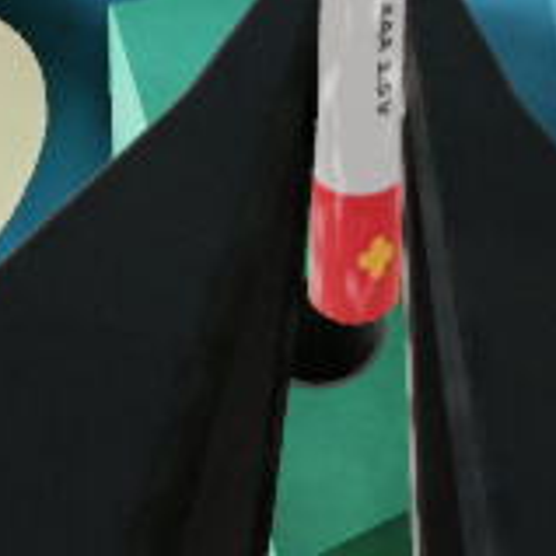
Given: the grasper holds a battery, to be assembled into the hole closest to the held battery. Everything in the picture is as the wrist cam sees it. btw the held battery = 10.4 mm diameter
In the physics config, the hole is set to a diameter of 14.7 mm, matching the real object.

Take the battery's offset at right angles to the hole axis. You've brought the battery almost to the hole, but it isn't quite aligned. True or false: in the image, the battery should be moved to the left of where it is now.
True
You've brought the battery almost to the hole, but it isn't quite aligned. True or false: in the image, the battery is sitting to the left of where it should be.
False
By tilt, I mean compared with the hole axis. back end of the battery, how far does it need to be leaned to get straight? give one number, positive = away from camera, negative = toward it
-10°
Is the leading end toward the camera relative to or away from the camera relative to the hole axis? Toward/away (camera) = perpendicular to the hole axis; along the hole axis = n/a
toward
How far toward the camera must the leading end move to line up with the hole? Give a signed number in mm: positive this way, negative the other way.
-10
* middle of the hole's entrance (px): (320, 327)
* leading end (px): (353, 302)
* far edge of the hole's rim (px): (323, 277)
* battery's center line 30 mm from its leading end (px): (361, 41)
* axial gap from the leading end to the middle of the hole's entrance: 14 mm
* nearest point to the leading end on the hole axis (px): (323, 234)
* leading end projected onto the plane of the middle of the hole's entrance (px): (350, 400)
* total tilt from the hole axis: 10°
